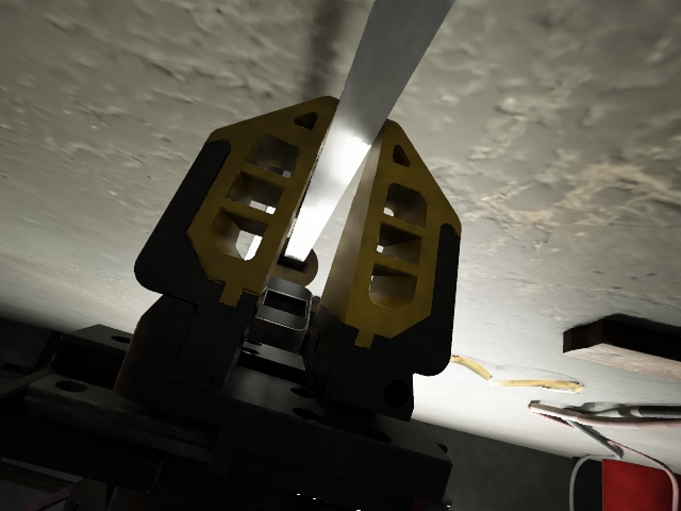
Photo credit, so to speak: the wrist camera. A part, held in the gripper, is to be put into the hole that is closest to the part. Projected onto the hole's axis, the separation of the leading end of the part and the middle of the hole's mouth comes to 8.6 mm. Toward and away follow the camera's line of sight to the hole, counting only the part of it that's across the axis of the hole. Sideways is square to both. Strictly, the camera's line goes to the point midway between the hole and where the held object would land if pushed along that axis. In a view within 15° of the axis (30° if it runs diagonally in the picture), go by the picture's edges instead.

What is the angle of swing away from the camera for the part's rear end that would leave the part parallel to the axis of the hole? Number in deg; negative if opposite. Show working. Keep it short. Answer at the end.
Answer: If it were straight, the part would be seen about 20° from end-on
It's seen about 15° from end-on
Its rear end leans 20 - 15 = 5° toward the camera, so its leading end points away from the camera
=> 5
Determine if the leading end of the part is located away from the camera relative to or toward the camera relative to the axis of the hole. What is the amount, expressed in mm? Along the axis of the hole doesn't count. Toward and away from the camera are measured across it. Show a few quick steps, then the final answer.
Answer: Leading end at x=294, y=257, hole at x=291, y=263
Gap along the axis ≈ 8.6 mm
Pushed straight in, it lands at x=292, y=261
Its miss has a component of 2.3 px away from the camera
Scale that way ≈ 1.33 px/mm
Offset = 2.3 / 1.33 = 1.7 mm
=> away, 1.7 mm
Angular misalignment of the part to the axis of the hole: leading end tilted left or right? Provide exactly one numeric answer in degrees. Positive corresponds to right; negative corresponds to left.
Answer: 0
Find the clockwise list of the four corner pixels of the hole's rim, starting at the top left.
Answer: x=279, y=254, x=305, y=262, x=303, y=272, x=276, y=263
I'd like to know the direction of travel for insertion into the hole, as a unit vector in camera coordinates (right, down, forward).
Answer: [-0.25, 0.32, 0.91]
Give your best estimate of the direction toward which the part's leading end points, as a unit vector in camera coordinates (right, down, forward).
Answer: [-0.21, 0.23, 0.95]
